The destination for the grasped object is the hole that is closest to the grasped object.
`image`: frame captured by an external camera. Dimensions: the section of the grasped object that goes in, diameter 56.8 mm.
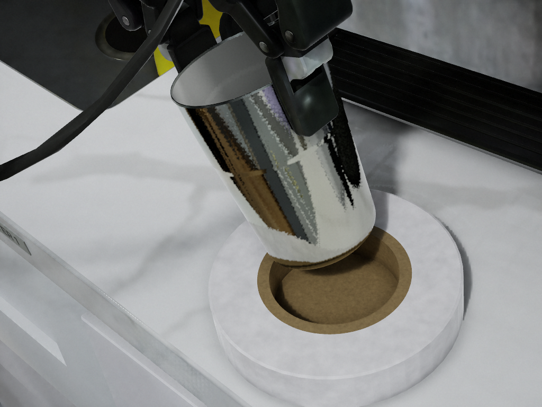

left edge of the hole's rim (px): (268, 282)
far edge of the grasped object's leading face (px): (324, 210)
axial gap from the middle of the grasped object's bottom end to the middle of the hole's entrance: 9 mm
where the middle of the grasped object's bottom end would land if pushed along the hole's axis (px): (327, 251)

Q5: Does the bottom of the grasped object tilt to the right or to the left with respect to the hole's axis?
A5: right

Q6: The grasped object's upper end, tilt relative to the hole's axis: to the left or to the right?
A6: left
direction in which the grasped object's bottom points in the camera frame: [0.39, 0.77, 0.50]
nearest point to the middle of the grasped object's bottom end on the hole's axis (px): (332, 261)

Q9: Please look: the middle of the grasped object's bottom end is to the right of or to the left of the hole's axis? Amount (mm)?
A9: left, 2 mm

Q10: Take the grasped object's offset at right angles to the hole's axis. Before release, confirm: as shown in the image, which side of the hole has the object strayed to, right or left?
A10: Left
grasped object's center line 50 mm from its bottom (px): (284, 153)
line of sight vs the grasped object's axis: 57.1°

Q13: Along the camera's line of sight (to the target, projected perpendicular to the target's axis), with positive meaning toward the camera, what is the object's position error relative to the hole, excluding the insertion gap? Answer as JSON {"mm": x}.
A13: {"mm": -15}

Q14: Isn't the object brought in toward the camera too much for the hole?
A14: No

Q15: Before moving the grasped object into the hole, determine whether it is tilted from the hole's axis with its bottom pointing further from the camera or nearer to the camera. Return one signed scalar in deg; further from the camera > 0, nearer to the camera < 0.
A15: -11.6
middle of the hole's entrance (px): (333, 273)
